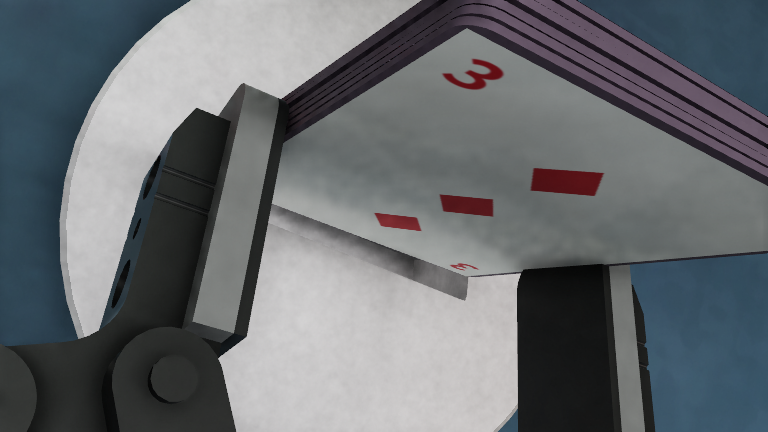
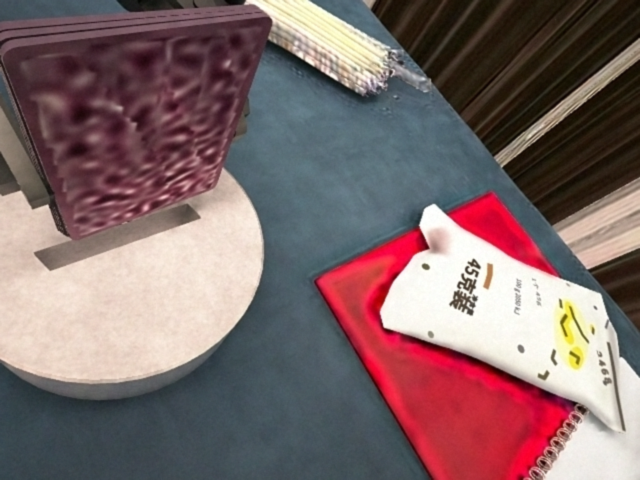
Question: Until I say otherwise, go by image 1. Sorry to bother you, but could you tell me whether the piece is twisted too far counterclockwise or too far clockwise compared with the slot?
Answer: Counterclockwise

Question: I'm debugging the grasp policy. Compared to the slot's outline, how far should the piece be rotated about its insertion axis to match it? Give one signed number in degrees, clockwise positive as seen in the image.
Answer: 2°

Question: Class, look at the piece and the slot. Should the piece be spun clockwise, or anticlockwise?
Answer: clockwise

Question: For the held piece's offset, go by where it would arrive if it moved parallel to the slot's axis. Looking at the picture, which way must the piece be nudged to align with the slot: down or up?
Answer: Down

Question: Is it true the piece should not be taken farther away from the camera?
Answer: No

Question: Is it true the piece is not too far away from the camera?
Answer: Yes

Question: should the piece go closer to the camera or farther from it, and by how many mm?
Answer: farther from the camera, 6.1 mm

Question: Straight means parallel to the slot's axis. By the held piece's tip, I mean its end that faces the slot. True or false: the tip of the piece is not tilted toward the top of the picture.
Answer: True

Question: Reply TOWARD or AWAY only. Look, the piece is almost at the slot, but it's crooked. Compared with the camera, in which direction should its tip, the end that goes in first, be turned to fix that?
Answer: AWAY

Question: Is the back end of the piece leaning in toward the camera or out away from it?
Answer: away
